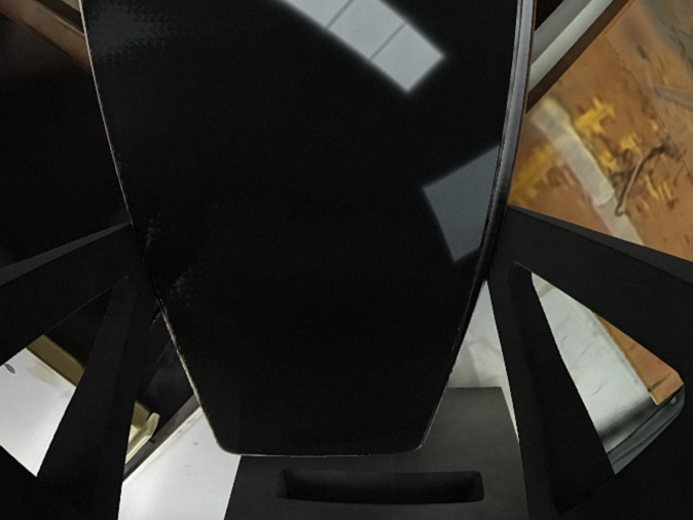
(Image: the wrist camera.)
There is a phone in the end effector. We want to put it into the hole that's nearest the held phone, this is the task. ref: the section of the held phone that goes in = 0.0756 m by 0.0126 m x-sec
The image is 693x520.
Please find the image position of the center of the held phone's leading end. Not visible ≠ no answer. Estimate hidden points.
(322, 444)

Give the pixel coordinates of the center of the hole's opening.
(382, 487)

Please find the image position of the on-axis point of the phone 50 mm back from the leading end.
(320, 363)

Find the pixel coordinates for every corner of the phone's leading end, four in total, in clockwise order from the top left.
(231, 429), (413, 427), (417, 453), (228, 456)

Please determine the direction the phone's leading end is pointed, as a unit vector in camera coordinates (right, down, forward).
[0.04, 0.78, 0.63]

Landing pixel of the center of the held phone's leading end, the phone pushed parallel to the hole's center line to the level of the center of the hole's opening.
(322, 456)

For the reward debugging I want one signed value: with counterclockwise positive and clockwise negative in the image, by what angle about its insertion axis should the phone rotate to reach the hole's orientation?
-5°

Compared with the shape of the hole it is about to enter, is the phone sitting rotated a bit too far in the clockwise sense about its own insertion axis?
No

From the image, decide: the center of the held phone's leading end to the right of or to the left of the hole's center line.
Left

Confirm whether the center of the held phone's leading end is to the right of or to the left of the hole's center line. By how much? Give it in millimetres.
Left, 23.5 mm

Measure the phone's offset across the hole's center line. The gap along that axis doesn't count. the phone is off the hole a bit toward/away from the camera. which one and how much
away, 13.1 mm

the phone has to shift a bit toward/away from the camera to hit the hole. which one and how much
toward, 13.1 mm

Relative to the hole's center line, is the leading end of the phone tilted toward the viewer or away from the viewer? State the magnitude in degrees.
Away, 9°

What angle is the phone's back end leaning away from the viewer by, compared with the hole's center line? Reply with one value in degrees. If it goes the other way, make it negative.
-9

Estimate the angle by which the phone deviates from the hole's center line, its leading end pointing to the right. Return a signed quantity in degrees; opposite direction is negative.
-1
